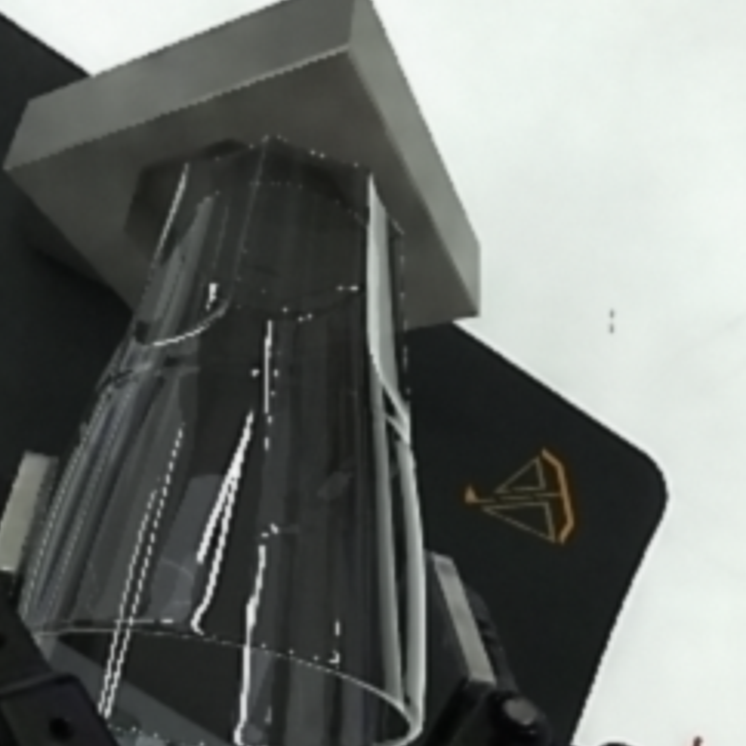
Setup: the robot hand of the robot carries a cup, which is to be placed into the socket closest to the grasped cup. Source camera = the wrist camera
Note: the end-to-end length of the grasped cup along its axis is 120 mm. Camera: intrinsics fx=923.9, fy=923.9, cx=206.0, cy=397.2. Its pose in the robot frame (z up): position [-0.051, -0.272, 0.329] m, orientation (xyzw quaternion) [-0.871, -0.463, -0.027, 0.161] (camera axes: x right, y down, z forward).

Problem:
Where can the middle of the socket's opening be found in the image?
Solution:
(242, 235)
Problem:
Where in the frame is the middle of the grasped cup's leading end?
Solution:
(281, 226)
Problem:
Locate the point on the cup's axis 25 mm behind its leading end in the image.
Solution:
(268, 302)
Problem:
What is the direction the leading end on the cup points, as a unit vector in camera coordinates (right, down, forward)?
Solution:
[0.17, -0.83, 0.53]
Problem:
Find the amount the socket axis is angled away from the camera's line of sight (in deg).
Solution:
48
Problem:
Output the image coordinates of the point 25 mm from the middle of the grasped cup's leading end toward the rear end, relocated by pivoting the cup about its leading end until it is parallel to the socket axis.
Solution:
(269, 303)
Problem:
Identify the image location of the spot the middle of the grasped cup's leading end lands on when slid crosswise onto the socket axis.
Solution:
(239, 252)
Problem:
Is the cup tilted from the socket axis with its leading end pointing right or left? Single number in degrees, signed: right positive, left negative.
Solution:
0
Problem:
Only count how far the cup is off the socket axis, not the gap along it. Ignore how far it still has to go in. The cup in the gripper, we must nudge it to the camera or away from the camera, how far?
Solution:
Away from the camera, 12.6 mm.
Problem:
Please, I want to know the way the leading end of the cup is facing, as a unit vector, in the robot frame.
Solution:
[-0.64, 0.73, -0.26]
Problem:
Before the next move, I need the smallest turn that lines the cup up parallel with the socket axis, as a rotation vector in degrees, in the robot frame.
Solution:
[0, 0, 0]
